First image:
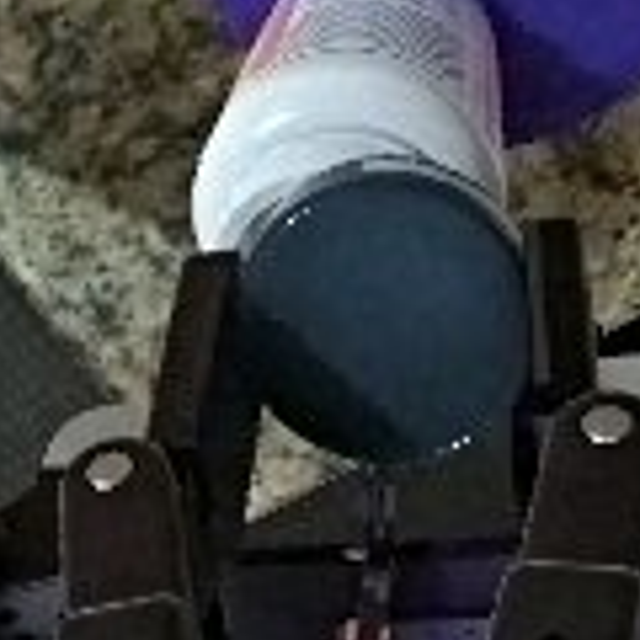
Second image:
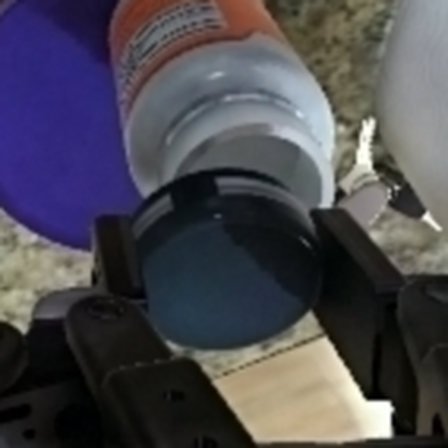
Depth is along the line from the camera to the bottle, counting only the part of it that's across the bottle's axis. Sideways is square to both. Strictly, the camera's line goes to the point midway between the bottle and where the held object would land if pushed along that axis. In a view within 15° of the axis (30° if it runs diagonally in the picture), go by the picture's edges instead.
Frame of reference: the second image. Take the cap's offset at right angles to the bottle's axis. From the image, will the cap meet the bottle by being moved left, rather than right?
No
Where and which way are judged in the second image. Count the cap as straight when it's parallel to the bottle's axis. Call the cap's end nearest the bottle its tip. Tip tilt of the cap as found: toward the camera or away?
As found, the tip is tilted 8° toward the camera.
